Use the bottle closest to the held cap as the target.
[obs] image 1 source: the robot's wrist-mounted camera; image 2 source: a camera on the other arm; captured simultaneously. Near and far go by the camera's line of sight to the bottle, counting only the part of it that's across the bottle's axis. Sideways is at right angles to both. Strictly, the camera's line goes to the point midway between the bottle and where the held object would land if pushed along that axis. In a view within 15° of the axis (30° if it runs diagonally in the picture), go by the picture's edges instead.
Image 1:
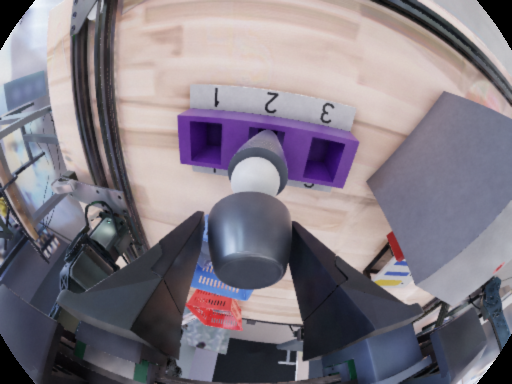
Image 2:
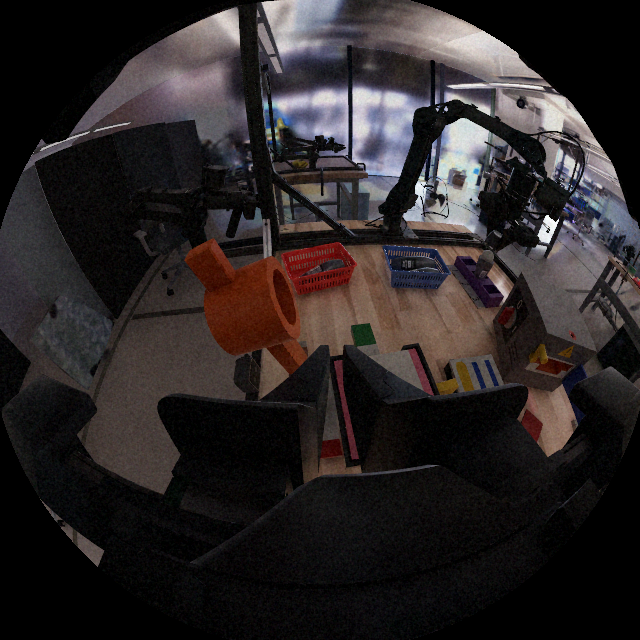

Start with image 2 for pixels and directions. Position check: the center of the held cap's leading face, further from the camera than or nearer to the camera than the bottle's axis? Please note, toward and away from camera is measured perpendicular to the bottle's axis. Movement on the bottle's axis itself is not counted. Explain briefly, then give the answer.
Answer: Image 2: leading end at [493, 243], bottle at [490, 251]
Image 1: leading end at [249, 225], bottle at [251, 195]
Let g be the gap along the axis, d the offset away from image 2's camera, and s the offset to the right in image 2
s ≈ 0.1 mm
In image 2 it looks 20.4 mm out along the axis: 0.93 g + 0.37 d = 20.4
In image 1 it looks 15.7 mm out along the axis: 0.6 g - 0.56 d - 0.58 s = 15.7
Solving: g = 23.2 mm, d = -3.3 mm
Final answer: Nearer
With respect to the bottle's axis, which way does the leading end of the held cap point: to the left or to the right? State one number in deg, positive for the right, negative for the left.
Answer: -7
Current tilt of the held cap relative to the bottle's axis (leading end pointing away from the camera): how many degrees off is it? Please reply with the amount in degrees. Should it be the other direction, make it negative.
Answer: 5
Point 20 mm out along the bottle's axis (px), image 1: [246, 217]
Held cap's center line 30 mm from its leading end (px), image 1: [250, 272]
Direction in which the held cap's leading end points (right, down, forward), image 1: [-0.03, -0.58, 0.81]
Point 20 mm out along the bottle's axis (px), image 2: [492, 244]
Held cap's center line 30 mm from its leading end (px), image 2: [498, 234]
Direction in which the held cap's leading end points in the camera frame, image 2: [0.02, 0.55, 0.84]
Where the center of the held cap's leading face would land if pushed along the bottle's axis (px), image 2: [489, 251]
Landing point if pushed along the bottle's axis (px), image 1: [255, 199]
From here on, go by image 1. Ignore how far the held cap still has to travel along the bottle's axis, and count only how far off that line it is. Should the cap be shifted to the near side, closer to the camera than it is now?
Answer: Yes
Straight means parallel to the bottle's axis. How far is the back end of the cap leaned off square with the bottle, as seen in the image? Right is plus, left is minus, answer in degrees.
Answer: 9°
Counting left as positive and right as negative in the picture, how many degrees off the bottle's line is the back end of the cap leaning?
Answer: -9°
